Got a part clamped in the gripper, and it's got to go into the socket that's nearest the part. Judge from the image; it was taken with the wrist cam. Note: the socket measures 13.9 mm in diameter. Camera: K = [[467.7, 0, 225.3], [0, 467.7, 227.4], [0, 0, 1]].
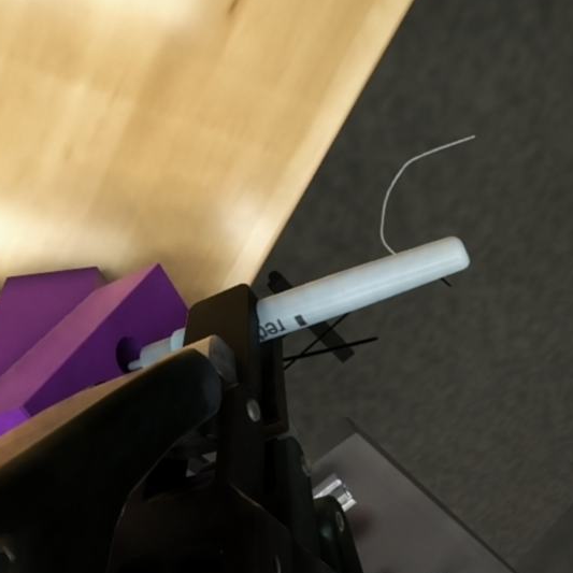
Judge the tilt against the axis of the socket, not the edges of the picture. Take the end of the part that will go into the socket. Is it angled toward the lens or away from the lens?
Toward the lens
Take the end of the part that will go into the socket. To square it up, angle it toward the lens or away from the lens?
Away from the lens
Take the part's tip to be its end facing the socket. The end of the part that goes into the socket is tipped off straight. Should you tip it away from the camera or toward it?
away
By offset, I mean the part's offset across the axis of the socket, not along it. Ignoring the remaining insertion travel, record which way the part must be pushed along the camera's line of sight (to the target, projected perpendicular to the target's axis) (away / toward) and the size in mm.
Away, 2.4 mm
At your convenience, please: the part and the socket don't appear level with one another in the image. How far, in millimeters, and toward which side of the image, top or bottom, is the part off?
Toward the bottom, 3.3 mm
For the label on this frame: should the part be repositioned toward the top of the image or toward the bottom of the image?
Top
